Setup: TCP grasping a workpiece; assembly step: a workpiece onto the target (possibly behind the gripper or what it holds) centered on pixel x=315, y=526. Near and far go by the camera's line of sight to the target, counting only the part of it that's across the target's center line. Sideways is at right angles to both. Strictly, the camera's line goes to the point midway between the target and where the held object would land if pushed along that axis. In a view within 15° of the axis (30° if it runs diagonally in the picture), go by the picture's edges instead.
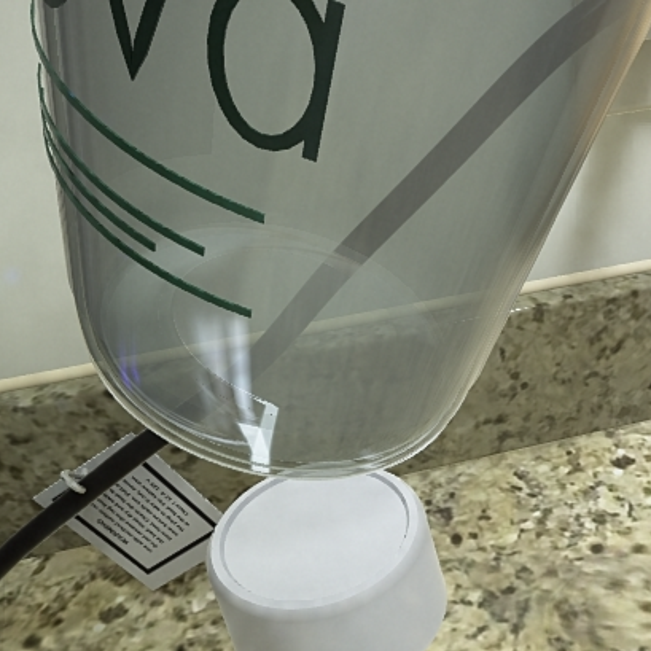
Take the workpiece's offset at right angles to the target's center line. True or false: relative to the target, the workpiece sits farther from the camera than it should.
True

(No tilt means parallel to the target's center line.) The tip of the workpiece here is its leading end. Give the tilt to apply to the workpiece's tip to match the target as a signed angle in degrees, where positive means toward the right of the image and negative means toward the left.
+19°

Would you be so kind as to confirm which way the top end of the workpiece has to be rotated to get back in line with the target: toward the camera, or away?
Away

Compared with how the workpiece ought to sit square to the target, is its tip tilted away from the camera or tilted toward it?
Away from the camera

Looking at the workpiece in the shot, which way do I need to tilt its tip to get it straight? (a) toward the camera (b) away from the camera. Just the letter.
a

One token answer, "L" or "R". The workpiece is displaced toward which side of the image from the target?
R

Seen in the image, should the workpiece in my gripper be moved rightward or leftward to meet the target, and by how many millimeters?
Leftward, 3.8 mm

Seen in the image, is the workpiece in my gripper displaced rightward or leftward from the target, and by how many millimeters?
Rightward, 3.8 mm
